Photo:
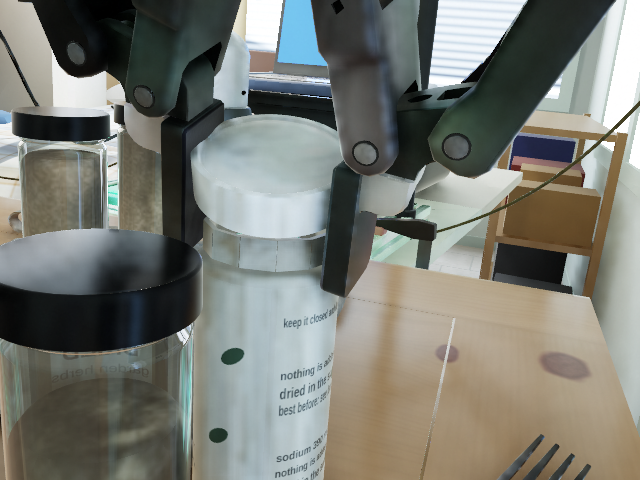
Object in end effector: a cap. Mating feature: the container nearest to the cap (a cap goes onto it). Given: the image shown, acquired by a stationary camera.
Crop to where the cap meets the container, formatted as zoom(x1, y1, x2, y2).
zoom(140, 90, 400, 350)
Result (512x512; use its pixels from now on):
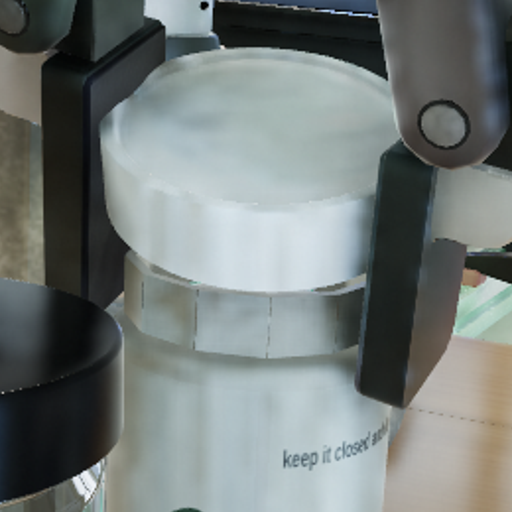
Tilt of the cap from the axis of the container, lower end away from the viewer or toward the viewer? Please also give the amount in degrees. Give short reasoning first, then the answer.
If it were straight, the cap would be seen about 78° from end-on
It's seen about 57° from end-on
Its rear end leans 78 - 57 = 21° toward the viewer, so its lower end points away from the viewer
Final answer: Away, 21°
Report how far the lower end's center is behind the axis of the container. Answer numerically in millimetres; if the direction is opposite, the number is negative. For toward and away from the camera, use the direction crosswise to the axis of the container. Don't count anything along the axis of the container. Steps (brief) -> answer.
Lower end at x=264, y=198, container at x=258, y=259
Gap along the axis ≈ 9.7 mm
Pushed straight on, it lands at x=260, y=268
Its miss has a component of 8.4 px toward the viewer
Scale that way ≈ 1.92 px/mm
Offset = 8.4 / 1.92 = 4.4 mm
Final answer: -4.4
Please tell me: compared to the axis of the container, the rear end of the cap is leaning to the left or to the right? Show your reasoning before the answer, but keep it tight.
Lower end at x=264, y=198
10 mm back along its center line: x=266, y=133
If it were straight, that would be at x=269, y=123
The difference has a component of 2.4 px to the left
At about 7.73 px/mm, that's 2.4 / 7.73 = 0.3 mm
Its rear end leans asin(0.3 / 10) = 2° that way, so its lower end points to the right
Final answer: Left
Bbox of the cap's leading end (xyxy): [106, 120, 419, 293]
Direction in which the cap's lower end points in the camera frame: [-0.07, 0.79, 0.61]
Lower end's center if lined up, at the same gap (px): x=262, y=191
